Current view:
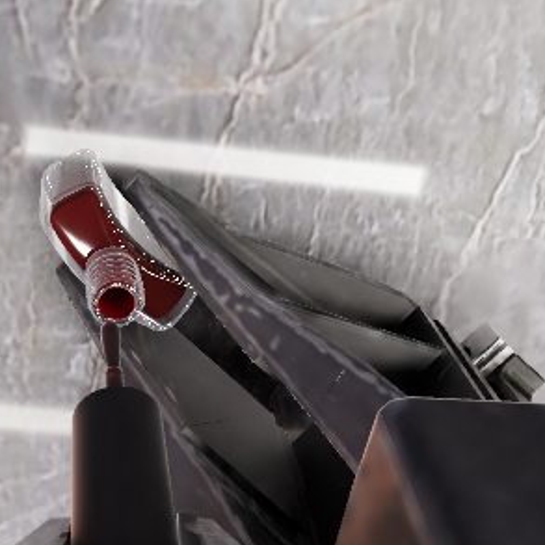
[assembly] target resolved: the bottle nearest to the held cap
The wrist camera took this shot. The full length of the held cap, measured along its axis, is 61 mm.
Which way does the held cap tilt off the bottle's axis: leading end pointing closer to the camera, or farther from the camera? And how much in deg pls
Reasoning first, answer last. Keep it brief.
Leading end at (110, 327)
30 mm back along its center line: (117, 443)
If it were straight, that would be at (116, 429)
The difference has a component of 14.2 px farther from the camera
At about 5.11 px/mm, that's 14.2 / 5.11 = 2.8 mm
Its back end leans asin(2.8 / 30) = 5° that way, so its leading end points closer to the camera
Final answer: closer, 5°

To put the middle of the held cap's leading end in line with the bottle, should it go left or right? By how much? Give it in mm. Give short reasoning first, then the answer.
Leading end at (110, 327), bottle at (116, 303)
Gap along the axis ≈ 8.8 mm
Pushed straight in, it lands at (108, 304)
Its miss has a component of 7.8 px left
Scale that way ≈ 4.93 px/mm
Offset = 7.8 / 4.93 = 1.6 mm
Final answer: right, 1.6 mm
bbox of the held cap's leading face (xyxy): [100, 319, 120, 335]
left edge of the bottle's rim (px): (98, 305)
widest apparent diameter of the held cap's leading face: 20 px
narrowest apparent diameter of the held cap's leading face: 16 px
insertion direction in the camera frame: [-0.06, -0.34, 0.94]
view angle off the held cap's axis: 37°
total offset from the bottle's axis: 1.6 mm
